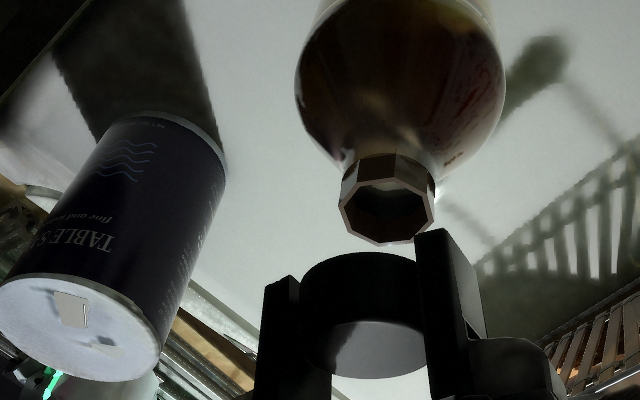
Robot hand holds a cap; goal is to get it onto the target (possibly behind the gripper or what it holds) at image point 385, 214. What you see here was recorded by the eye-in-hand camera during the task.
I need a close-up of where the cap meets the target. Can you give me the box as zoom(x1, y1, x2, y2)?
zoom(250, 70, 580, 400)
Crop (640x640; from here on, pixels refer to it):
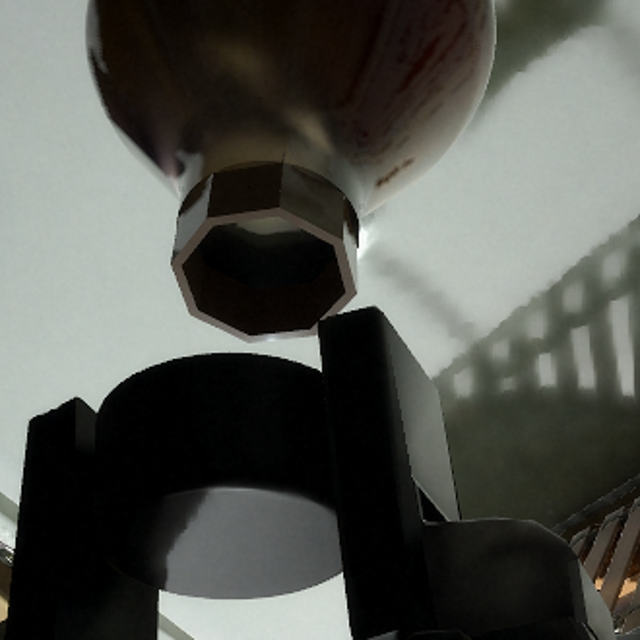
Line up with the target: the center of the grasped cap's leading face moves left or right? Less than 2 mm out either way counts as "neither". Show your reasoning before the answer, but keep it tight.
Leading end at (227, 425), target at (263, 279)
Gap along the axis ≈ 28.2 mm
Pushed straight on, it lands at (245, 265)
Its miss has a component of 19.0 px left
Scale that way ≈ 7.42 px/mm
Offset = 19.0 / 7.42 = 2.6 mm
=> Right
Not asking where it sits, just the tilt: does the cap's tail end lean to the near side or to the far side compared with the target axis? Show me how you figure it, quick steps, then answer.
Leading end at (227, 425)
10 mm back along its center line: (229, 502)
If it were straight, that would be at (220, 494)
The difference has a component of 8.2 px to the far side
At about 5.45 px/mm, that's 8.2 / 5.45 = 1.5 mm
Its tail end leans asin(1.5 / 10) = 9° that way, so its leading end points to the near side
=> Far side
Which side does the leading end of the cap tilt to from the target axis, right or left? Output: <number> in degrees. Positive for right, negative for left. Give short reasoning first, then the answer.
Leading end at (227, 425)
10 mm back along its center line: (229, 502)
If it were straight, that would be at (220, 494)
The difference has a component of 10.2 px right
At about 9.02 px/mm, that's 10.2 / 9.02 = 1.1 mm
Its tail end leans asin(1.1 / 10) = 6° that way, so its leading end points left
=> -6
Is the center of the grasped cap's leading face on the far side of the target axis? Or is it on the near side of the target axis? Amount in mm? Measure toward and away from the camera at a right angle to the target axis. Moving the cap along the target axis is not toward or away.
Near side, 2.3 mm
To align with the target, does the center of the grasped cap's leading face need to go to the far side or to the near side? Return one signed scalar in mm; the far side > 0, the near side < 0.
2.3
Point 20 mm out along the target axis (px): (253, 389)
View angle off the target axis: 43°
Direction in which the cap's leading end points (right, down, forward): [0.03, -0.77, 0.63]
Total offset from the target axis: 3.4 mm
